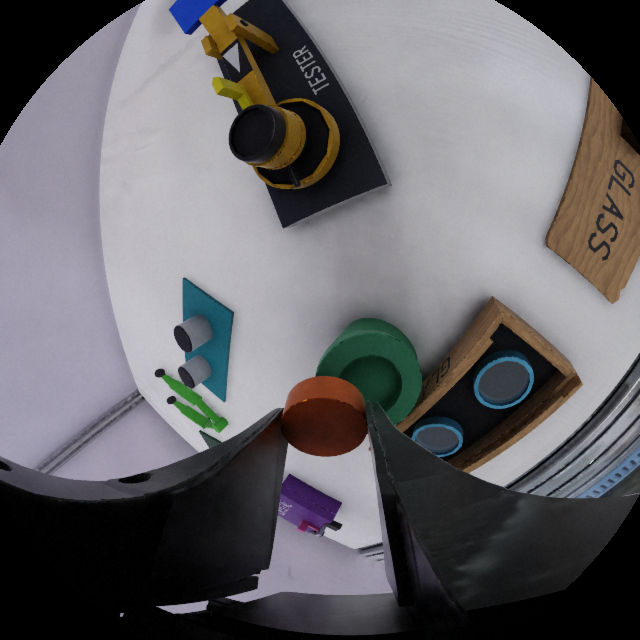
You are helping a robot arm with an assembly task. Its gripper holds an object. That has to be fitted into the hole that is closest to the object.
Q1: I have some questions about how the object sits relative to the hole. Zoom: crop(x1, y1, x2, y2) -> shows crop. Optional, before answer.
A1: crop(210, 270, 470, 530)
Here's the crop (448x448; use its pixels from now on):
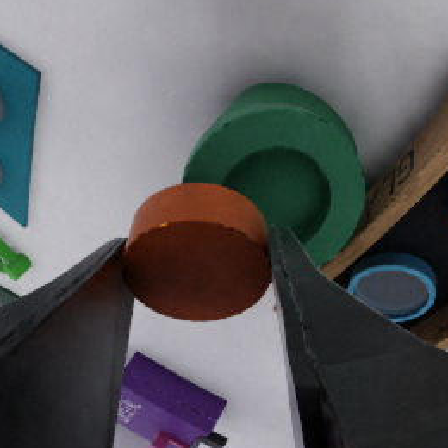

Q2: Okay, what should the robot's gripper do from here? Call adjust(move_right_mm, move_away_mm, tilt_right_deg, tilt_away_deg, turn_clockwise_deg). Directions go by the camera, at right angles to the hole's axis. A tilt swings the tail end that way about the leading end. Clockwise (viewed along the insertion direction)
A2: adjust(23.7, 5.6, 4, -15, 0)

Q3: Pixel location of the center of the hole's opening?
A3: [275, 202]

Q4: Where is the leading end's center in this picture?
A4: [198, 237]

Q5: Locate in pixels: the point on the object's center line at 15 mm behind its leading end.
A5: [195, 277]

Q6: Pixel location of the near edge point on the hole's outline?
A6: [266, 148]

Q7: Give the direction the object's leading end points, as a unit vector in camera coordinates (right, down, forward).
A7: [0.07, -0.37, 0.93]

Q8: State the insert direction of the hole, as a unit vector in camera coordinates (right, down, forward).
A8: [0.04, -0.11, 0.99]

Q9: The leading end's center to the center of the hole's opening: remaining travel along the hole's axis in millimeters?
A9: 27.3 mm

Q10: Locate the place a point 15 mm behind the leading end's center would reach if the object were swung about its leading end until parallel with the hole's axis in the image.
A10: [197, 264]

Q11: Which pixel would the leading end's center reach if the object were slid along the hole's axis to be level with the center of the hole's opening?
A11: [200, 200]
